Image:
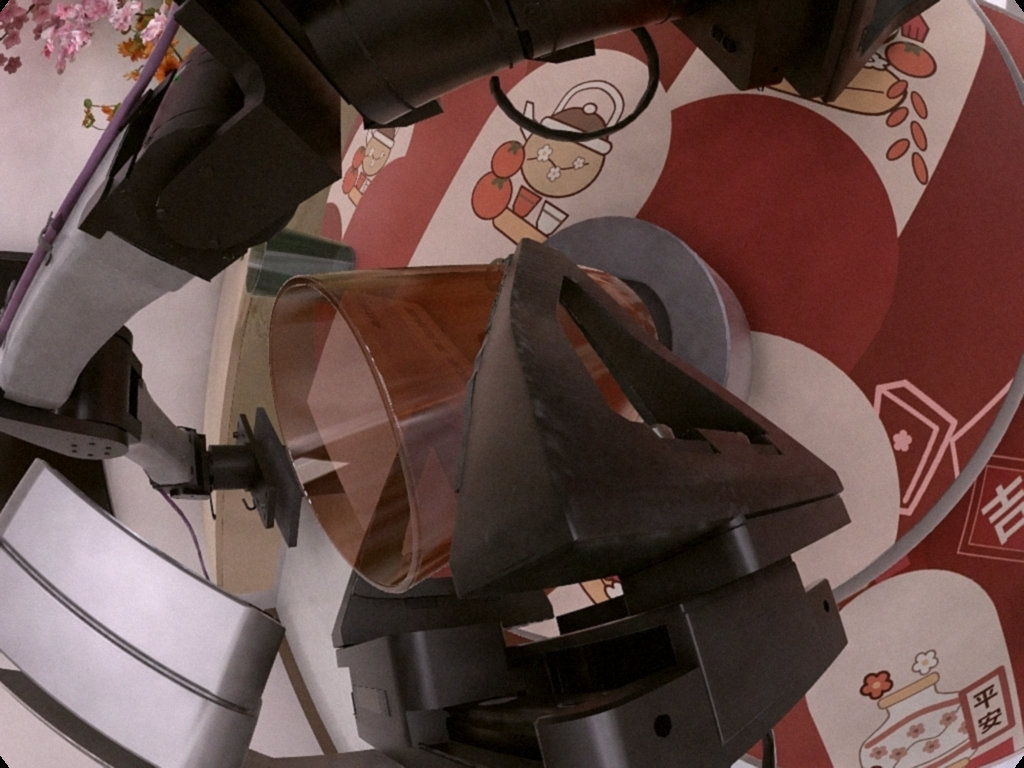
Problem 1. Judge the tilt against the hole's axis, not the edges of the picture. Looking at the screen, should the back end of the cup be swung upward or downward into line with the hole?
upward
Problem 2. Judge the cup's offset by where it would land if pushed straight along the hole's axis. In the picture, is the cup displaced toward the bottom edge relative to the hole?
Yes
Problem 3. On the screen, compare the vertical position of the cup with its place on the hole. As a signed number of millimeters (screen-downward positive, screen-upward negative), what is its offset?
+2 mm
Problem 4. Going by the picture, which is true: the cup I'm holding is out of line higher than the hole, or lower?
lower
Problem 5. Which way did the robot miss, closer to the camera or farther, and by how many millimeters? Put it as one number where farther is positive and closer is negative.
-4 mm
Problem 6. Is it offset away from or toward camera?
Toward
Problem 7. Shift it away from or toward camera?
Away
